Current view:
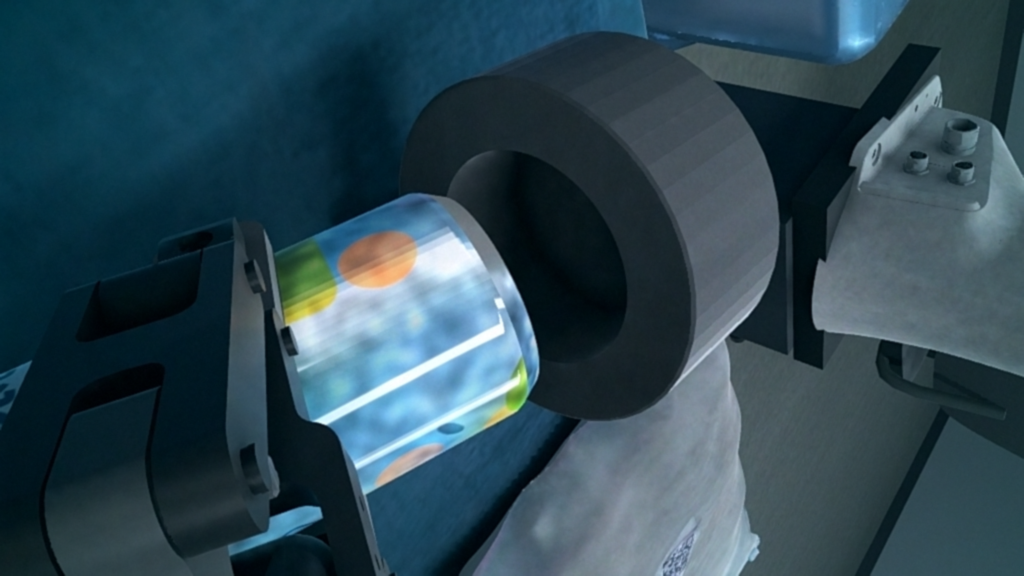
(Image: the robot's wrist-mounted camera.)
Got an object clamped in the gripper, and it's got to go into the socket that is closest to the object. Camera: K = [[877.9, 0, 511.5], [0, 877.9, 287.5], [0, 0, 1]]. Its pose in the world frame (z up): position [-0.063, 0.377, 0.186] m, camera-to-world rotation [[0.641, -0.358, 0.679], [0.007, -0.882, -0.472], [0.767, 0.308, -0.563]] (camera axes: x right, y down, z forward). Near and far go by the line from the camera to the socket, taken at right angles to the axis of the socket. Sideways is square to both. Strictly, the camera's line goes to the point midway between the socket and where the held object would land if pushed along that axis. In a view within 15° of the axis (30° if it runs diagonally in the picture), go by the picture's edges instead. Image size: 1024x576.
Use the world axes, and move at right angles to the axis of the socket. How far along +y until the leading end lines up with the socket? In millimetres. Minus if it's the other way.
-5.1
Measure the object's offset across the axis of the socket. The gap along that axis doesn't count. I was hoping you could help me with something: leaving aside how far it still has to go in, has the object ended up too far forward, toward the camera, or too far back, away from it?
forward
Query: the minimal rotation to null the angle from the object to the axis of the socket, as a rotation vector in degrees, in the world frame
[-2, 21, -9]
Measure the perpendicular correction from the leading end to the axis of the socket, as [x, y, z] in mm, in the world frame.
[0.5, -5.1, -6.1]
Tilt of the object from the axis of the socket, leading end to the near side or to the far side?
Near side
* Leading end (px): (484, 292)
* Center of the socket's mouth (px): (529, 261)
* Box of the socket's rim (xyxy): [444, 150, 626, 363]
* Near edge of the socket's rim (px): (600, 213)
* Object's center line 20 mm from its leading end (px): (407, 330)
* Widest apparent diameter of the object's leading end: 214 px
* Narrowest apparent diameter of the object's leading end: 58 px
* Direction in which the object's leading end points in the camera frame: [0.85, -0.43, 0.30]
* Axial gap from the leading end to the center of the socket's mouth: 23.5 mm
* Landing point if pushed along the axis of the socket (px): (547, 250)
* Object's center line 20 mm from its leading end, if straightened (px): (423, 332)
